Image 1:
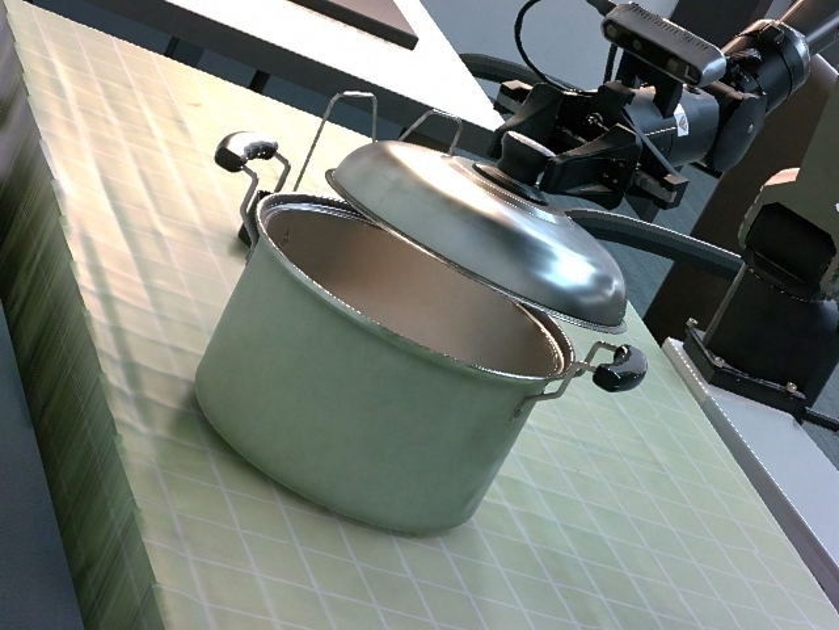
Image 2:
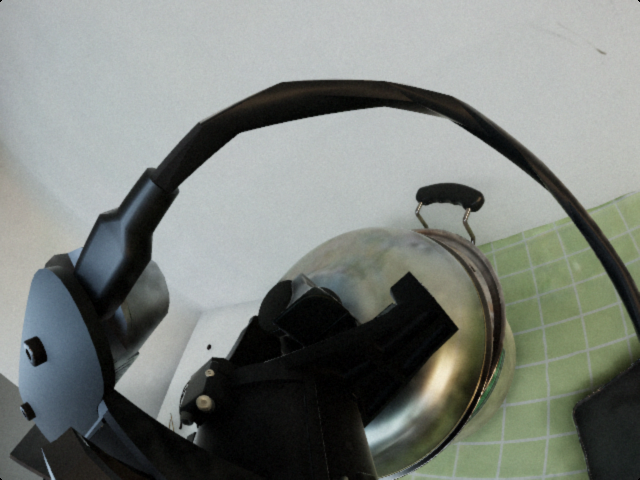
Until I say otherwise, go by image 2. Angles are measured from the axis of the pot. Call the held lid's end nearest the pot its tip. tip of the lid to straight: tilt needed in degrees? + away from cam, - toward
-7°
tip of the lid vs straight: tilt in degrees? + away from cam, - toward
+7°
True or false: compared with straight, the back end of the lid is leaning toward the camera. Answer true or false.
true
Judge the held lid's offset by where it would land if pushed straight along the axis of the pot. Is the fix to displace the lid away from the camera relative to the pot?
Yes
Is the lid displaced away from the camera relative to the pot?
No
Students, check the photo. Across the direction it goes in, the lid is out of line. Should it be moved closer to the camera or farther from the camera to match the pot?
Farther
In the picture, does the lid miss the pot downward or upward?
It misses downward in the picture.
